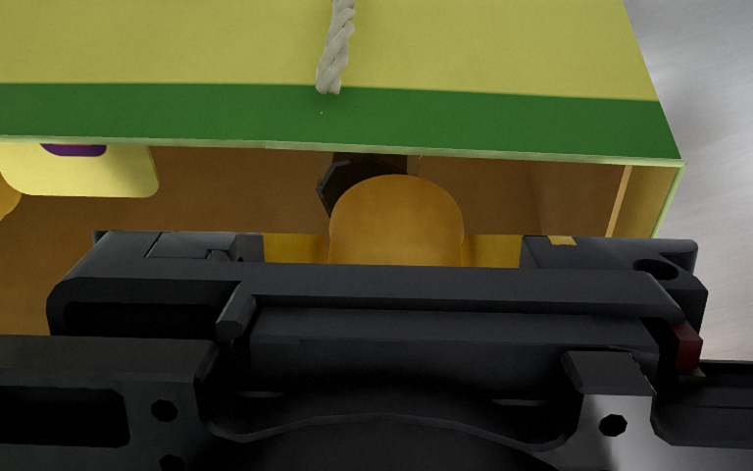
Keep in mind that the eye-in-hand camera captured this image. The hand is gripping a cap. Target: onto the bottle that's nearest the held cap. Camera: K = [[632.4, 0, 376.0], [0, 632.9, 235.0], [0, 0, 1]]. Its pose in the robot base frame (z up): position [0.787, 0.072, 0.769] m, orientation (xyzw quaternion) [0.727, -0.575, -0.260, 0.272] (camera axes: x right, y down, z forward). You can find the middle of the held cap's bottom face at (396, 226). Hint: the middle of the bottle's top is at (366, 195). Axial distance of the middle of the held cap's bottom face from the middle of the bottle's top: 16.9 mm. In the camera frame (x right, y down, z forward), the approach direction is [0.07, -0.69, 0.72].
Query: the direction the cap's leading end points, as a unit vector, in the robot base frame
[-0.02, 0.02, -1.00]
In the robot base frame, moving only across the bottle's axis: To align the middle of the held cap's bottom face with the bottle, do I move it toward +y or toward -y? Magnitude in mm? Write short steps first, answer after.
Move to the right ≈ -8.6 mm, along [0.14, -0.99, 0.00]
Move further from the camera ≈ 5.2 mm, along [-0.99, -0.14, 0.00]
y: -8.6 × -0.99 + 5.2 × -0.14 = 7.8 mm
=> 7.8 mm +y
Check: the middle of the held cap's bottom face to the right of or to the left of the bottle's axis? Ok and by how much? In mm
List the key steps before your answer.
Leading end at (396, 226), bottle at (366, 195)
Gap along the axis ≈ 16.9 mm
Pushed straight on, it lands at (399, 184)
Its miss has a component of 31.2 px to the right
Scale that way ≈ 3.61 px/mm
Offset = 31.2 / 3.61 = 8.6 mm
=> 8.6 mm right
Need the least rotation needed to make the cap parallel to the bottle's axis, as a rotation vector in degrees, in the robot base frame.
[-1, -1, 0]
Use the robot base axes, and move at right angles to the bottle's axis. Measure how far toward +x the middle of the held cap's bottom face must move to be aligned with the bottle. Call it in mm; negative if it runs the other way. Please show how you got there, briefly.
Move to the right ≈ -8.6 mm, along [0.14, -0.99, 0.00]
Move further from the camera ≈ 5.2 mm, along [-0.99, -0.14, 0.00]
x: -8.6 × 0.14 + 5.2 × -0.99 = -6.4 mm
=> -6.4
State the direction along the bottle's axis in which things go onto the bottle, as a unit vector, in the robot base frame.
[0.00, 0.00, -1.00]
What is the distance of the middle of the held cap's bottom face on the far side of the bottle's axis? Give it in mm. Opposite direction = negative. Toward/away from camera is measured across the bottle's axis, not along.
-5.2
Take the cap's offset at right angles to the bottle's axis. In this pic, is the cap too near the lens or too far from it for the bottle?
Too near
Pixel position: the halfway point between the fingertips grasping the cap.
(395, 264)
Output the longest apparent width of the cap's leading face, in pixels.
132
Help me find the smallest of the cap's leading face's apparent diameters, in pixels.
98
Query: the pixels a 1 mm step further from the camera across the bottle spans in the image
2.7
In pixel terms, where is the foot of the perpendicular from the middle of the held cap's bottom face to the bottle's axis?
(361, 237)
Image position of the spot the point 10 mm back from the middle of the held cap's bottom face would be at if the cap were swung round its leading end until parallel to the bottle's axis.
(394, 254)
